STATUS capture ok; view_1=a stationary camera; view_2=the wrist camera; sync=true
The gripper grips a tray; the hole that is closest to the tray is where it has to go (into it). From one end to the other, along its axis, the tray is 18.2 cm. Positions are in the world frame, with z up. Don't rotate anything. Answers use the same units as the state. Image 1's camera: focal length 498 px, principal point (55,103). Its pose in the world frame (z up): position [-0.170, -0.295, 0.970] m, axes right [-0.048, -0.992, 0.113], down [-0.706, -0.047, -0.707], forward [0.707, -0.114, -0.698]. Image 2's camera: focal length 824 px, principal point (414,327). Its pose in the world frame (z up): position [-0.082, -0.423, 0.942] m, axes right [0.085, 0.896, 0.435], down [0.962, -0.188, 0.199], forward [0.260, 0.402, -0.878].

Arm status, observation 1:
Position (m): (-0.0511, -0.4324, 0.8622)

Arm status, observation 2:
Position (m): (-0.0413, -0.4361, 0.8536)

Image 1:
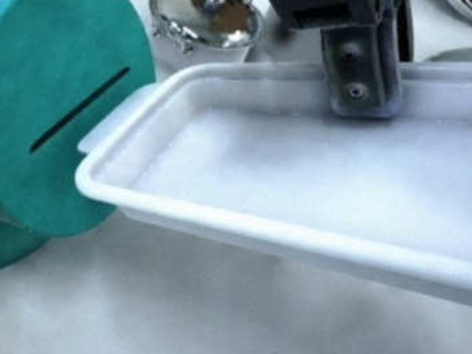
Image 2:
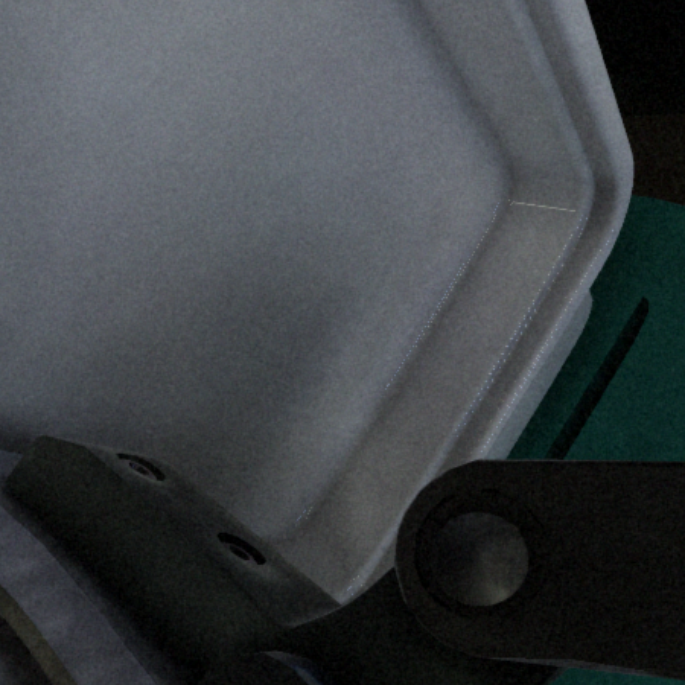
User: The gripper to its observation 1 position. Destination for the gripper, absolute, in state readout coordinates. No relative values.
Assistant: (-0.0511, -0.4324, 0.8622)
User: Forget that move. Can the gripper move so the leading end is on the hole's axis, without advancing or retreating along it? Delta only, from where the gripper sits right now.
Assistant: (0.0018, 0.0018, 0.0041)
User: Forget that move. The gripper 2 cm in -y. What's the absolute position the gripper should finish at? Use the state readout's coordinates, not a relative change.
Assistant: (-0.0413, -0.4561, 0.8536)
